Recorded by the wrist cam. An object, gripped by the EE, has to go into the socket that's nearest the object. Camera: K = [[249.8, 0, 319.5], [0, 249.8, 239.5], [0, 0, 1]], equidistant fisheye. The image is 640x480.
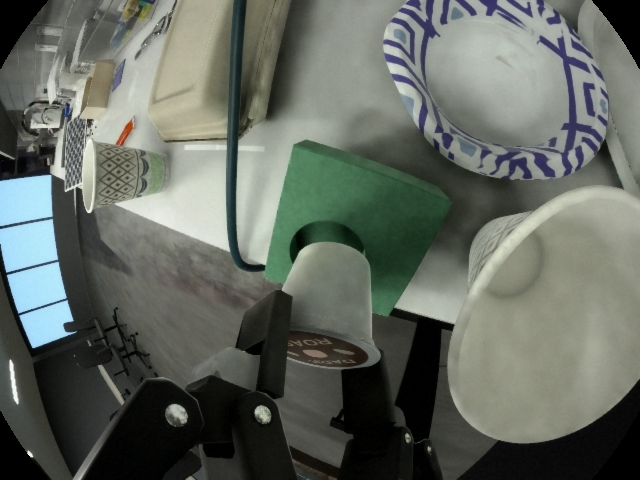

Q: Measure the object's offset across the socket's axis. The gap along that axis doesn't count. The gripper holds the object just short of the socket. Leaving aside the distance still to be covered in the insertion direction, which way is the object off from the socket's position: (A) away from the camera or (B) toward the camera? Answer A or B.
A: B
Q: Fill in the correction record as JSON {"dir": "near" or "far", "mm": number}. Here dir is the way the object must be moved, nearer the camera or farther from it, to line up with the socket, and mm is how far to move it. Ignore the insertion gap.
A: {"dir": "far", "mm": 4}
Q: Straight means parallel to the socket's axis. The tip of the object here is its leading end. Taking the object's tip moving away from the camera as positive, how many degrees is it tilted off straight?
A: -19°
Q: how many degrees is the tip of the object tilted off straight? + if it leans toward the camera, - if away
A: +19°
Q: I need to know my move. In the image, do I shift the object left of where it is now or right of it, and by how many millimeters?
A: Left of it, 5 mm
